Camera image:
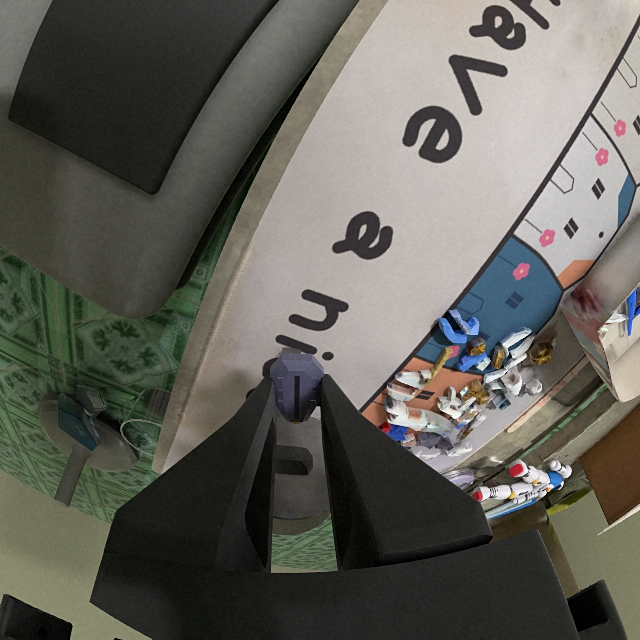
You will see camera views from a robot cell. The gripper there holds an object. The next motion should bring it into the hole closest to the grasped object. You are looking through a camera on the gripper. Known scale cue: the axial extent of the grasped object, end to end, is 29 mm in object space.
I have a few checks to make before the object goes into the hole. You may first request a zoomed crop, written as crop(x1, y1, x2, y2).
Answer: crop(180, 350, 360, 530)
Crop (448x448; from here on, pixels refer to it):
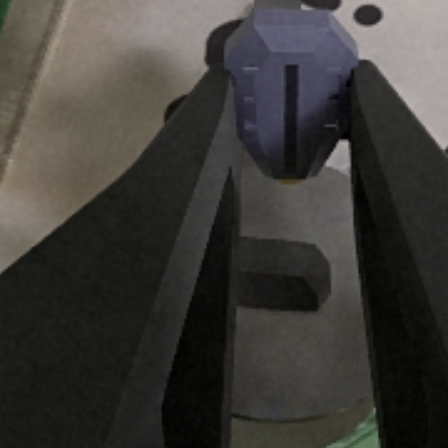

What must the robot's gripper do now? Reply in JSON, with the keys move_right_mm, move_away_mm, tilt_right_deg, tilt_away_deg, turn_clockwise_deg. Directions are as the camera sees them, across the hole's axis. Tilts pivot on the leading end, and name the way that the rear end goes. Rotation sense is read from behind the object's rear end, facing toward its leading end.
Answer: {"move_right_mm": 1.2, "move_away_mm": 2.1, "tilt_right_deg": 10, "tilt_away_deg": -8, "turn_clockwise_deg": 0}
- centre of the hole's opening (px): (271, 273)
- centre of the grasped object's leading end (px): (290, 173)
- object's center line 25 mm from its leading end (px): (291, 39)
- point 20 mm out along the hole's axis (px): (286, 216)
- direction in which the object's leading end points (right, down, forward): [-0.05, 0.89, 0.45]
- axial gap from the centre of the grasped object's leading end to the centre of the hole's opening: 34.6 mm
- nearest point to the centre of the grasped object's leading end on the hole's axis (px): (300, 165)
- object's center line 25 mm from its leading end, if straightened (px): (319, 61)
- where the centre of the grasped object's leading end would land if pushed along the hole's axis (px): (262, 281)
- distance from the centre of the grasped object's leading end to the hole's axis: 2.4 mm
